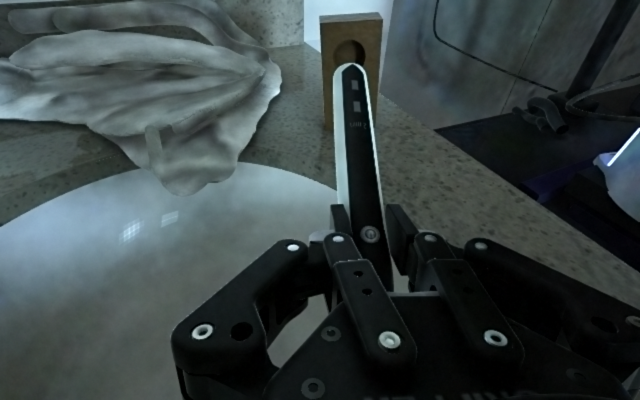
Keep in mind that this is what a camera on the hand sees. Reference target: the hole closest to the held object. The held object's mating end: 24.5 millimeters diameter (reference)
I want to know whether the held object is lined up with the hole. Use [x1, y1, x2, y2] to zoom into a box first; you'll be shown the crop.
[270, 0, 450, 180]
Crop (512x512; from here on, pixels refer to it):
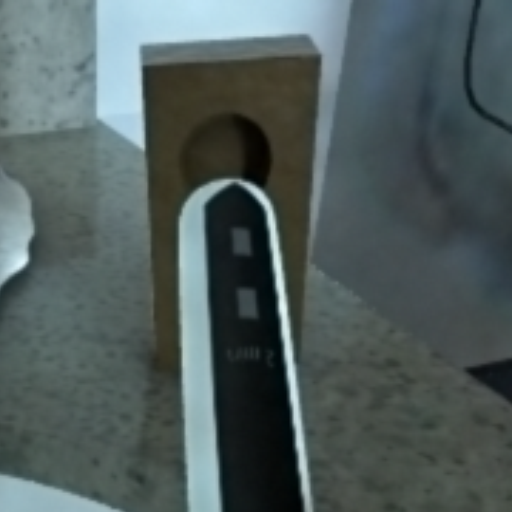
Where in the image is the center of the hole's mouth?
[224, 164]
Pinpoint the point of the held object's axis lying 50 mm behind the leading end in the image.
[240, 373]
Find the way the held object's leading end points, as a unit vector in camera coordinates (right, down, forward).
[-0.03, -0.89, 0.46]
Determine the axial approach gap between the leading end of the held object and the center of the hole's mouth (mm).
52.2 mm
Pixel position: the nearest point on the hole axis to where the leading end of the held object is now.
[244, 234]
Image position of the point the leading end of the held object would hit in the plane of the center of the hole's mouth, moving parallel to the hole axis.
[208, 147]
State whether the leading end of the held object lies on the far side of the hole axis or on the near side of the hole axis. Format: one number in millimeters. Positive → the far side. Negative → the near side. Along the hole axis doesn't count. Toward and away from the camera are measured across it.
-6.1
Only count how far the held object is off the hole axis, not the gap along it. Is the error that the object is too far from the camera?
No
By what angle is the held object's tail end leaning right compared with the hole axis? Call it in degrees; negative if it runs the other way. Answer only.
-6
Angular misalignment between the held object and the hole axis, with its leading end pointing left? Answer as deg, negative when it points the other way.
-6
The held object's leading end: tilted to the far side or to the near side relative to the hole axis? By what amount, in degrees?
Near side, 20 degrees
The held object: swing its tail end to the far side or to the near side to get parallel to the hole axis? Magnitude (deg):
Near side, 20 degrees
